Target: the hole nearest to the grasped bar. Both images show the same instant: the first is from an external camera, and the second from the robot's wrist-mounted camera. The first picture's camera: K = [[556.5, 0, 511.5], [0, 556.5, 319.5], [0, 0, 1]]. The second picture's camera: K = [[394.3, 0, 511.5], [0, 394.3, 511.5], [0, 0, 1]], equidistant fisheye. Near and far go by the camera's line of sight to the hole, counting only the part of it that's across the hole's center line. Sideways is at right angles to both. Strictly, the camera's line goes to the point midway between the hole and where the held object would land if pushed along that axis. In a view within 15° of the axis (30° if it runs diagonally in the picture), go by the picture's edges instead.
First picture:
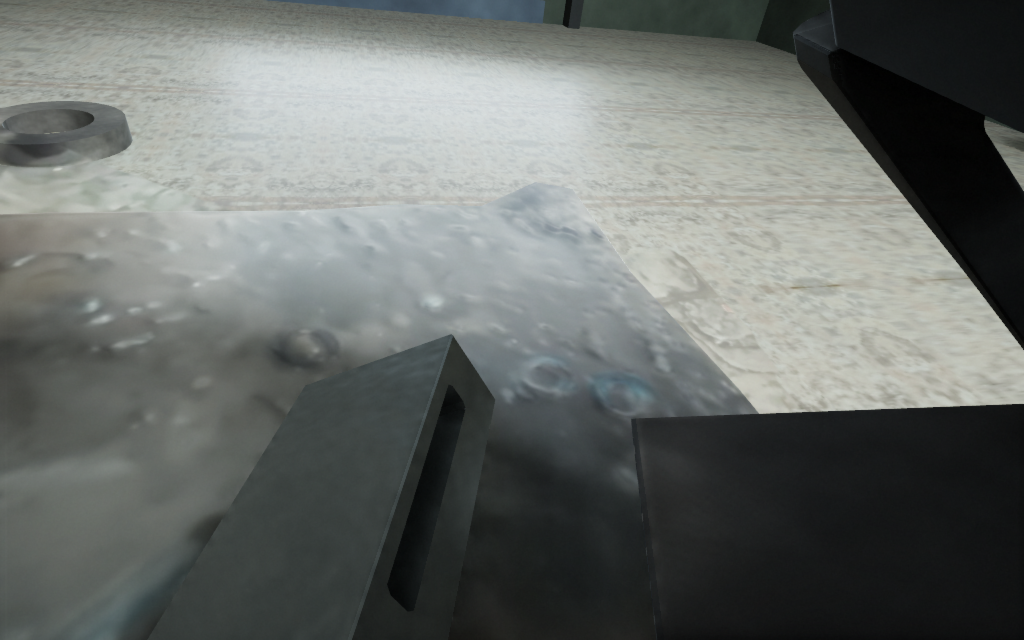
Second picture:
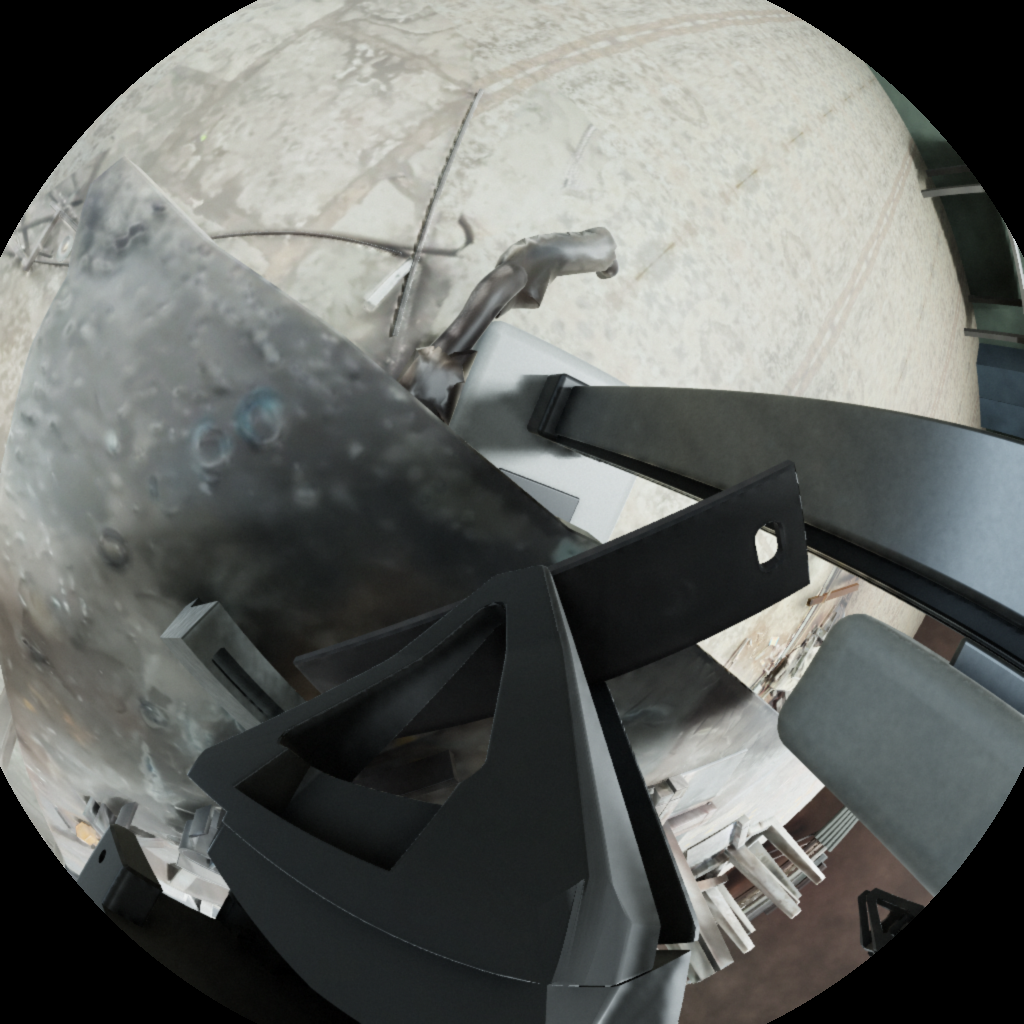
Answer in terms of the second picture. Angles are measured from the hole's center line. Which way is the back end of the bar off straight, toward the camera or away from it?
Away from the camera, by 9°.
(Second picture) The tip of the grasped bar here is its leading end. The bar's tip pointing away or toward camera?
toward
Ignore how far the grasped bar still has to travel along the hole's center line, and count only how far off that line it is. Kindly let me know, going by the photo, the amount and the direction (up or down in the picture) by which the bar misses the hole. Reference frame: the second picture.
Up, 3 mm
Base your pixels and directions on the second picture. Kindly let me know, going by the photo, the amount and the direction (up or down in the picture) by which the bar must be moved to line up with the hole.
Down, 3 mm
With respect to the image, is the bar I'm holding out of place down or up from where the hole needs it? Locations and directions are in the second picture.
up
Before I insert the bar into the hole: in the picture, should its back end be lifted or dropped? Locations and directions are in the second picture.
Dropped
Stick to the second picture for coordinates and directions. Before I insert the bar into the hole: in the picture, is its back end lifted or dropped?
Lifted
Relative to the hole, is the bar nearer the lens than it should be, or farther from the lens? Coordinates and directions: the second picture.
Farther
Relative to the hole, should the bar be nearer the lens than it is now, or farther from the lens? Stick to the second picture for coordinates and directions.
Nearer
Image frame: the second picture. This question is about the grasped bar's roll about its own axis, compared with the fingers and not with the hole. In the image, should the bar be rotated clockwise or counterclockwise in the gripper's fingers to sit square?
counterclockwise
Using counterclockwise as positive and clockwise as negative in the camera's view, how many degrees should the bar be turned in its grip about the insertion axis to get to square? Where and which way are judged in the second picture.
+2°
